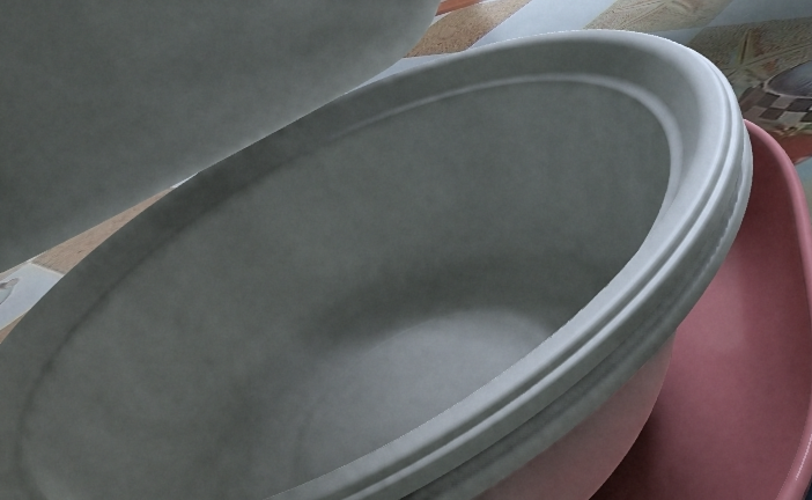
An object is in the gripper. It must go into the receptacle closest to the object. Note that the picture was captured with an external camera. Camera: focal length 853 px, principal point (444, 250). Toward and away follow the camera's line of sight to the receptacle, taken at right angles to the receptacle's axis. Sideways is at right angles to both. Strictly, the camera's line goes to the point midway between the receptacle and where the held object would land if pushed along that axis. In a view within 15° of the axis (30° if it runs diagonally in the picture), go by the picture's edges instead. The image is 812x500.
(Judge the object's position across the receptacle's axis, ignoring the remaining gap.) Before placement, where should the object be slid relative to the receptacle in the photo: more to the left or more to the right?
It should be slid more to the right.
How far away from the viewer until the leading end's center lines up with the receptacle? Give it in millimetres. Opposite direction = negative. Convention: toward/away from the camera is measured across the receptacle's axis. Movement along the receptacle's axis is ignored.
2.5
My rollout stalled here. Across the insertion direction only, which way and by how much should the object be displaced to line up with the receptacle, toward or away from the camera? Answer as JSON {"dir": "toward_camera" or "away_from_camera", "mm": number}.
{"dir": "away_from_camera", "mm": 2.5}
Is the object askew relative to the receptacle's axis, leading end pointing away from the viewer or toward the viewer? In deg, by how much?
13 deg toward
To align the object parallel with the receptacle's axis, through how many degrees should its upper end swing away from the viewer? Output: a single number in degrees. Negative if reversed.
-13
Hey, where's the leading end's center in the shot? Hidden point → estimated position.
(199, 168)
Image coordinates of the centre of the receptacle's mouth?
(319, 220)
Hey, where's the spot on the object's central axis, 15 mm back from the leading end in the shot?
(147, 80)
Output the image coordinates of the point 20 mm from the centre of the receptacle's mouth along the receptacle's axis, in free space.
(260, 117)
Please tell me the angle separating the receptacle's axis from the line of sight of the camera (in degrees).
69
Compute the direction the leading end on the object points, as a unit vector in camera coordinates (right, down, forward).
[0.45, 0.86, 0.24]
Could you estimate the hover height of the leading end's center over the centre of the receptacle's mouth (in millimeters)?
18.4
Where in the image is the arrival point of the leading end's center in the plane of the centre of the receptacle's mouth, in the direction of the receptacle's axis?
(258, 262)
